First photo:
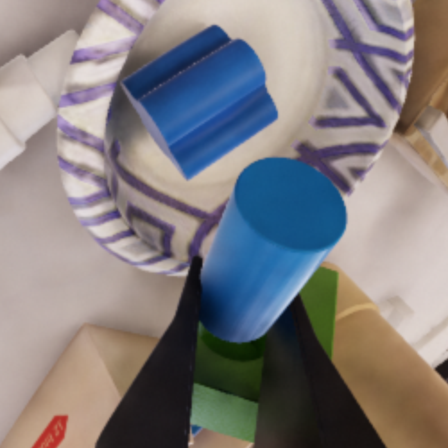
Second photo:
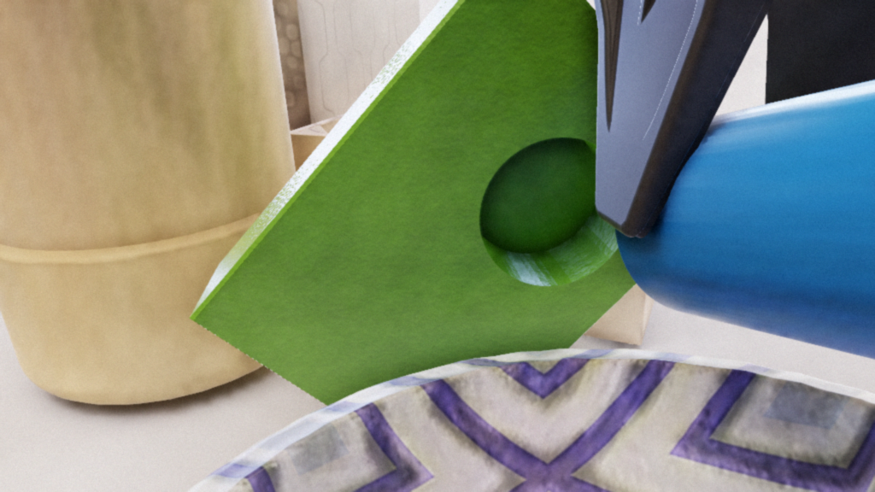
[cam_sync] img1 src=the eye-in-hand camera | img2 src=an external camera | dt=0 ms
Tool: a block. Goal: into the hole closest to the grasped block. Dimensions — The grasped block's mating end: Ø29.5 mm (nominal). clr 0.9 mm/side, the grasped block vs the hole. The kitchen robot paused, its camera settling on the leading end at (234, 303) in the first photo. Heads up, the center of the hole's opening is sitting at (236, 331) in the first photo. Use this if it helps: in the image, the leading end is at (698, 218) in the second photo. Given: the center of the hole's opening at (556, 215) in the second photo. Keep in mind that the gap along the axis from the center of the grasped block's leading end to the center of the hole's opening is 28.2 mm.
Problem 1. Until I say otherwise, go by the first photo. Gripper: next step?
Swing the block's tail end 6.0° left and 18.8° to the far side, pivoting on its leading end. Move the block 3.8 mm right and 15.2 mm to the far side. Then slide it straight in.
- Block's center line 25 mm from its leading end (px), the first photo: (254, 267)
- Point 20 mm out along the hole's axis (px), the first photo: (248, 296)
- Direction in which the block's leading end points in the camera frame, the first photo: [-0.30, 0.52, 0.80]
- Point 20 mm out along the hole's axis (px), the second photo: (591, 253)
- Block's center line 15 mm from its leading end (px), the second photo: (775, 219)
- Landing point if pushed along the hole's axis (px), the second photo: (624, 171)
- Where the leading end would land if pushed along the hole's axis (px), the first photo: (218, 354)
